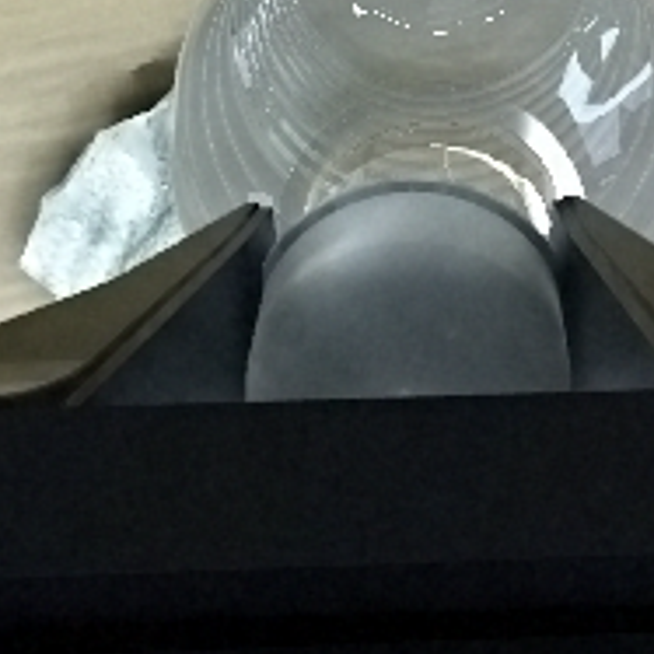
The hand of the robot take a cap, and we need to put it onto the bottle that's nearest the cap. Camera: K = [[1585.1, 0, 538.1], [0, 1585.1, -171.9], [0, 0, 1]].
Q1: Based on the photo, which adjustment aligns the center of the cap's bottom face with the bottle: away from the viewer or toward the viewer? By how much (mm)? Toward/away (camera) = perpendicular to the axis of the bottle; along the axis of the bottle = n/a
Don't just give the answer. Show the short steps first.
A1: Leading end at (411, 330), bottle at (432, 282)
Gap along the axis ≈ 4.7 mm
Pushed straight on, it lands at (412, 308)
Its miss has a component of 26.3 px away from the viewer
Scale that way ≈ 10.65 px/mm
Offset = 26.3 / 10.65 = 2.5 mm
Answer: Toward, 2.5 mm
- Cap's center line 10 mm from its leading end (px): (409, 388)
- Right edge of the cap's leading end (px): (575, 332)
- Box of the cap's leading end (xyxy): [246, 174, 575, 481]
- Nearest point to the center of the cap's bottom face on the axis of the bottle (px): (432, 303)
